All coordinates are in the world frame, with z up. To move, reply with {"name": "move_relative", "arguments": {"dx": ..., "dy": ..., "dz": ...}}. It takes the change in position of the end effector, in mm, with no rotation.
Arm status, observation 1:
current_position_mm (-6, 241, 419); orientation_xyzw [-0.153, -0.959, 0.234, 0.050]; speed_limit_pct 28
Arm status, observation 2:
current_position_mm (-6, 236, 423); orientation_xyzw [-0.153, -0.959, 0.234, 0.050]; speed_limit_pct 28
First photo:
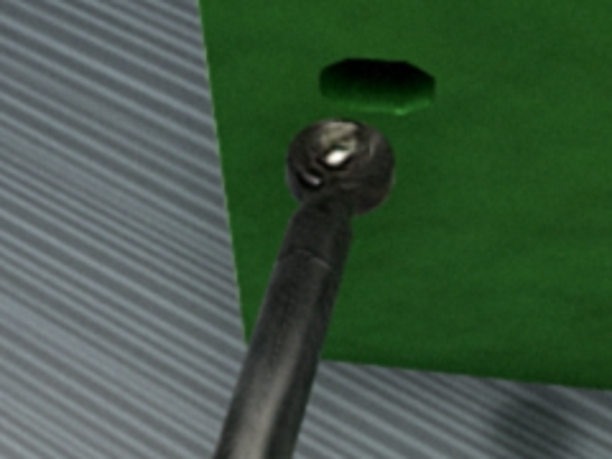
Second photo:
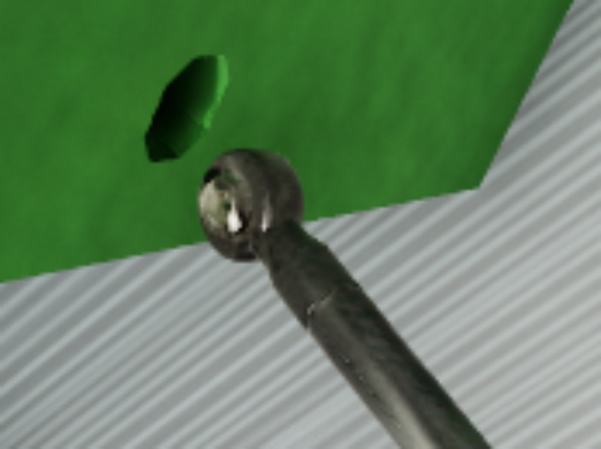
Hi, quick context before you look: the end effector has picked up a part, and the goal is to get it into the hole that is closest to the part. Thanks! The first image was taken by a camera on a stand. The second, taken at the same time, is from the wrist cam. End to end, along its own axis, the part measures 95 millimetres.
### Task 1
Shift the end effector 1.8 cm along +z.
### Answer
{"name": "move_relative", "arguments": {"dx": 0, "dy": 0, "dz": 18}}
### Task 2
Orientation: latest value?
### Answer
[-0.153, -0.959, 0.234, 0.050]
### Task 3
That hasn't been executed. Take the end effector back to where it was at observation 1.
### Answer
{"name": "move_relative", "arguments": {"dx": 0, "dy": 5, "dz": -4}}
